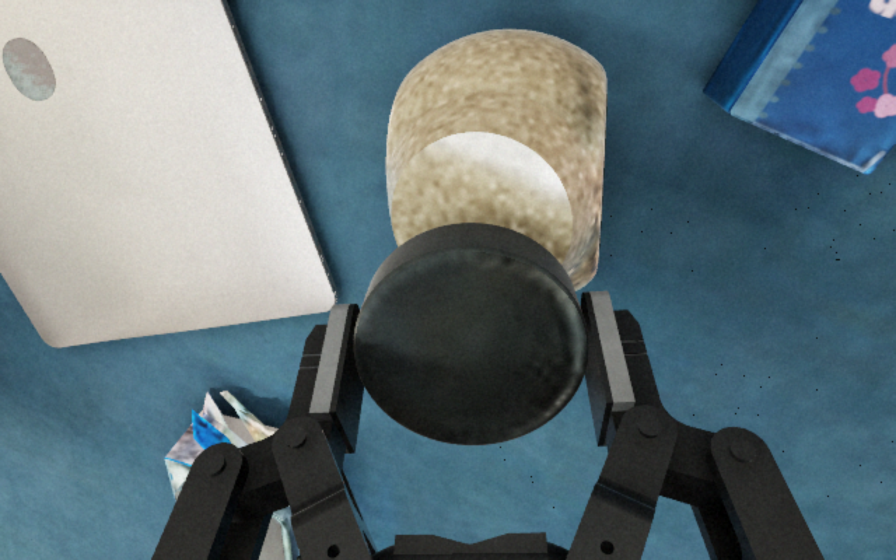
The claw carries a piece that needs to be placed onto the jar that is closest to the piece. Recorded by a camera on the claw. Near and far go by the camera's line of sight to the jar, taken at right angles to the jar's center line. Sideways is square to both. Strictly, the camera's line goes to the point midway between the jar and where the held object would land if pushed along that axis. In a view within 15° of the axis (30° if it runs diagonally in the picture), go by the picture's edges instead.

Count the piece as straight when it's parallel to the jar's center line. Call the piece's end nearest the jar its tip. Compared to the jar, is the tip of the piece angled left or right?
Left.
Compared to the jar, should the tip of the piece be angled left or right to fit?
Right.
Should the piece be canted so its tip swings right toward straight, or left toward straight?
Right
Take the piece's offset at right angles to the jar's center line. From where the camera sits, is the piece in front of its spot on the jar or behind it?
behind
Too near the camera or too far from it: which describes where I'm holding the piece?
Too far from it.
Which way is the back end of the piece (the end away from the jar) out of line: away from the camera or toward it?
Toward it
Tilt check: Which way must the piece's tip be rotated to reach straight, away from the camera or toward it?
The tip must be rotated 4° toward the camera.
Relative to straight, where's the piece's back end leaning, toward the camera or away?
It's leaning toward the camera.
